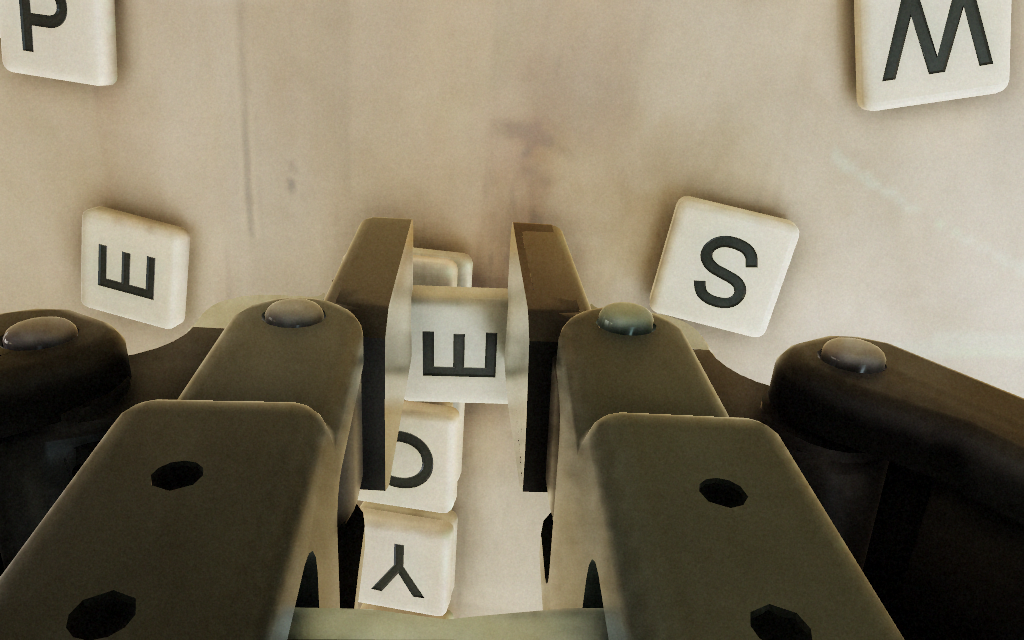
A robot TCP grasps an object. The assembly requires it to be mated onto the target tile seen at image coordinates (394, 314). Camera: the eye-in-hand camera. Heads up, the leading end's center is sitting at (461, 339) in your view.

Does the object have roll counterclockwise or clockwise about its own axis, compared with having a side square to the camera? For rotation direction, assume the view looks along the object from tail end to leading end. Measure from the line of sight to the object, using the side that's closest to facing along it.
Counterclockwise
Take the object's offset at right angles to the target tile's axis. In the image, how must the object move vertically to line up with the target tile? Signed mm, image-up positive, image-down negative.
+1.4 mm
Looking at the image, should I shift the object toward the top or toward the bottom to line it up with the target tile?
Shift it toward the top of the image.
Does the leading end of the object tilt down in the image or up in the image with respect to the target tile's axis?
Up
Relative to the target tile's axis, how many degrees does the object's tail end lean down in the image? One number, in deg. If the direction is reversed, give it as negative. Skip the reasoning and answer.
12
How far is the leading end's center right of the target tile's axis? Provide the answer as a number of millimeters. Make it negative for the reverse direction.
12.8
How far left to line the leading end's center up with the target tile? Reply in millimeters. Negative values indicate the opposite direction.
12.8
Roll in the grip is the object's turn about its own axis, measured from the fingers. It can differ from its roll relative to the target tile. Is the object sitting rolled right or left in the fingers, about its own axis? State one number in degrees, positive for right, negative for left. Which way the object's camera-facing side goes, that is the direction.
-1
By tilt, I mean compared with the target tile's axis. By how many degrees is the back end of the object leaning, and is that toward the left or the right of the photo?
11°, toward the right.
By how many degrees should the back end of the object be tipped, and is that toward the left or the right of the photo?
11°, toward the left.
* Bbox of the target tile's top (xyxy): [338, 252, 452, 375]
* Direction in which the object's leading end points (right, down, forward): [-0.02, -0.51, 0.86]
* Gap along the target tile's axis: 5.8 mm
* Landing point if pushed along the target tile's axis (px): (470, 327)
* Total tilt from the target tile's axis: 16°
